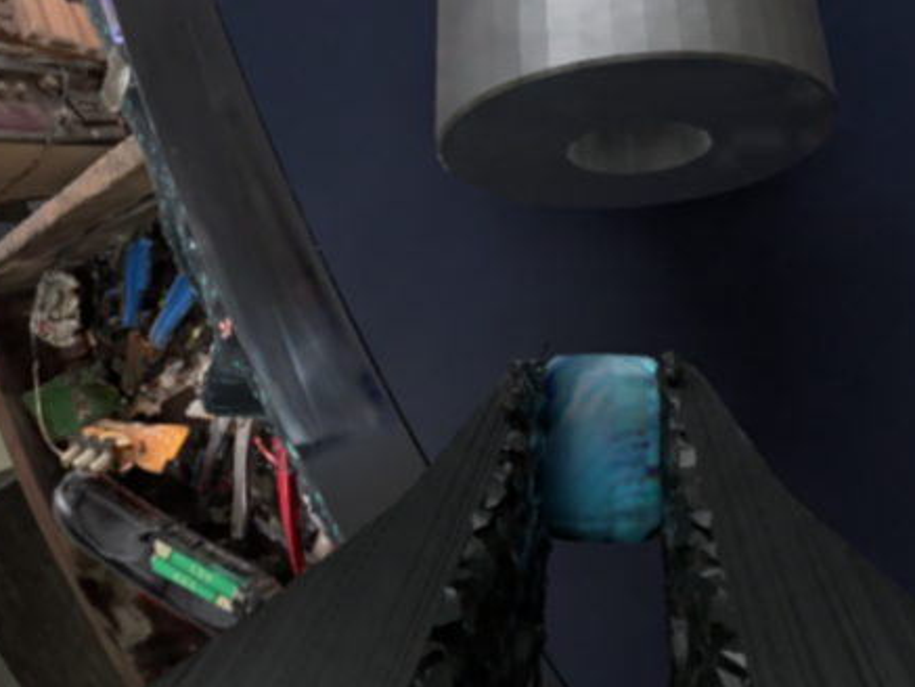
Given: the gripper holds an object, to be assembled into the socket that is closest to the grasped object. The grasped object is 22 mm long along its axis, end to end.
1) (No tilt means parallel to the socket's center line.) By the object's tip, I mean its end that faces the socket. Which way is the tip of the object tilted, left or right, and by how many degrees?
Right, 5 degrees
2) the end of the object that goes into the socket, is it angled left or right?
right
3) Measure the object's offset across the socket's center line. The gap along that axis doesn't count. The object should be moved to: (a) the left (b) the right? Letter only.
b
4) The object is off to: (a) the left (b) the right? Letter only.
a
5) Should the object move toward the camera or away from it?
away
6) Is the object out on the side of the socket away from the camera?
No
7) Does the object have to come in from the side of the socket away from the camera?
No
